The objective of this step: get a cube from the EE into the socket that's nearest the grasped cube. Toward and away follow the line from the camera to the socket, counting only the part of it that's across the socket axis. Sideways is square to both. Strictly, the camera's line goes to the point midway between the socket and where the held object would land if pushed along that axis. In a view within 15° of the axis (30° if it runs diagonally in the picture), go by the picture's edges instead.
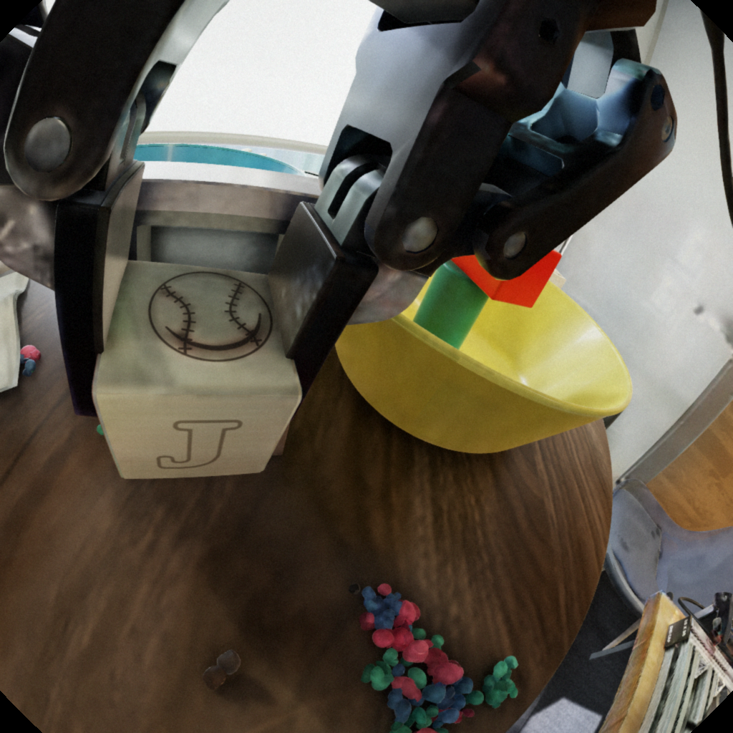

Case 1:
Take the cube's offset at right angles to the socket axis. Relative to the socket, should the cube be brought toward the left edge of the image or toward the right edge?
It should be brought toward the right edge.

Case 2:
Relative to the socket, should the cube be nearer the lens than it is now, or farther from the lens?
Nearer

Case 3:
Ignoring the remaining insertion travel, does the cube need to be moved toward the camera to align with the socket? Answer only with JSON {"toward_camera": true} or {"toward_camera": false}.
{"toward_camera": true}

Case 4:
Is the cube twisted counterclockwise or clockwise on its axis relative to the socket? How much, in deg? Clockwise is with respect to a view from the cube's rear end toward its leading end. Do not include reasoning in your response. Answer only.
Clockwise, 6°

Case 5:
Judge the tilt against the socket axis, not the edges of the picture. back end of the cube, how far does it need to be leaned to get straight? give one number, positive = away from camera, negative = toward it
-8°

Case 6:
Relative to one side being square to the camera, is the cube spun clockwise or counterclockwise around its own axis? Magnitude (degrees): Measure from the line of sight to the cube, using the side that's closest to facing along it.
Clockwise, 5°

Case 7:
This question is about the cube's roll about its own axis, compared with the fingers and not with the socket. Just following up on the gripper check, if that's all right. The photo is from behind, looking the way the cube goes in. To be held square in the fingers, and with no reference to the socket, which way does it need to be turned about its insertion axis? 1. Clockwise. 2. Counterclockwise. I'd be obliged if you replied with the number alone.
1

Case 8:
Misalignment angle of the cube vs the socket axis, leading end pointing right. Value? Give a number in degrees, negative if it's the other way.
-4

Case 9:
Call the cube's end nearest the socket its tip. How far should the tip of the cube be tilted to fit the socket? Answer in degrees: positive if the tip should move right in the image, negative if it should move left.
+4°

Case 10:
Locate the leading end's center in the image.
[190, 320]

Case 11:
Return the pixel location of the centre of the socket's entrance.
[208, 296]

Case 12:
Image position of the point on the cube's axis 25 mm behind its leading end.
[193, 421]

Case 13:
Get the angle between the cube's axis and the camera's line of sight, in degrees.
44°

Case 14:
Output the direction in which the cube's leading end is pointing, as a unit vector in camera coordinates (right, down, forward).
[-0.33, -0.78, 0.53]

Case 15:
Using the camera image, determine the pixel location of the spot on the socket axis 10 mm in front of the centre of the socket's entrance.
[206, 322]

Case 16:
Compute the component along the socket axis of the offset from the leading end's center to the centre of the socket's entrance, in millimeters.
5.1 mm

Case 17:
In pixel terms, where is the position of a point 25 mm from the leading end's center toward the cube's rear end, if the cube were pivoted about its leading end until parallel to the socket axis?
[183, 410]

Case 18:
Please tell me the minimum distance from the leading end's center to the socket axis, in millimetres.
4.8 mm
